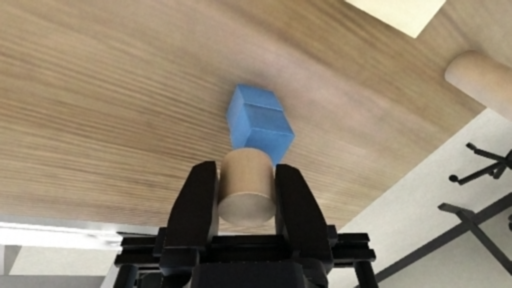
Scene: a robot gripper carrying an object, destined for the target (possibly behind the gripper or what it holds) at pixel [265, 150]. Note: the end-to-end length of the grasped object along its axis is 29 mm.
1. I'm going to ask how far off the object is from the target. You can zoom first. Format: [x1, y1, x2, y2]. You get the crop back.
[160, 90, 340, 270]
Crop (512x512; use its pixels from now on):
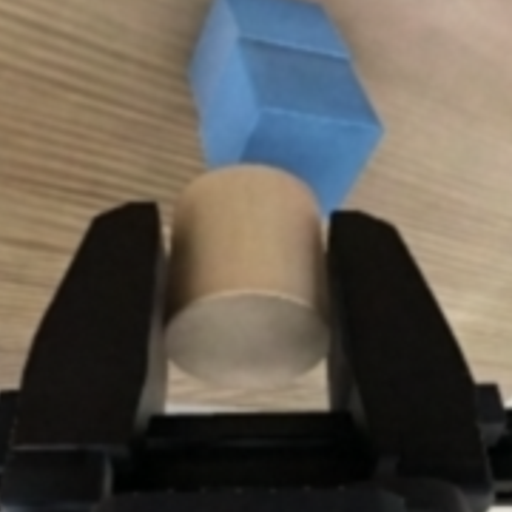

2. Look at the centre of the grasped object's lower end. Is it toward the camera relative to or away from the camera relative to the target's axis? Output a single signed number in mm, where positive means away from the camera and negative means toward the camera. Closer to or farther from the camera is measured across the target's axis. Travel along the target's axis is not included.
-5.6

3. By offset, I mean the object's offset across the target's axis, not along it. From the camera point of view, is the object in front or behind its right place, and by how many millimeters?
In front, 5.6 mm

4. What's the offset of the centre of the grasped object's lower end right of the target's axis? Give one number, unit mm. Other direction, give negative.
-13.0

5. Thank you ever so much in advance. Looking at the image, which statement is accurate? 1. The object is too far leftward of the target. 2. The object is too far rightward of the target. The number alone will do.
1

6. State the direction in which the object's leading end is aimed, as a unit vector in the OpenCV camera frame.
[-0.03, -0.68, 0.73]

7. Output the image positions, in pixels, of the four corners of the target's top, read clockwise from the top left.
[260, 110], [388, 131], [332, 224], [214, 211]

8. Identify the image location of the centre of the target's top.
[300, 172]

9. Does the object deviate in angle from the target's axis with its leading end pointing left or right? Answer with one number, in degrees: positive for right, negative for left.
+11.2

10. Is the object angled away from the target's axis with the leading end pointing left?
No

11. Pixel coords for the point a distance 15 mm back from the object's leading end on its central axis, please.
[247, 275]

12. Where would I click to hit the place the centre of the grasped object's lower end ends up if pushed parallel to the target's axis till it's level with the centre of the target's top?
[235, 173]

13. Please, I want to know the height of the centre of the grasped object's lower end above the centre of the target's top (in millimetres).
11.7 mm

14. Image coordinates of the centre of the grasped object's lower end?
[247, 214]

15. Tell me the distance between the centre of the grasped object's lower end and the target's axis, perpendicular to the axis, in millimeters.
14.1 mm
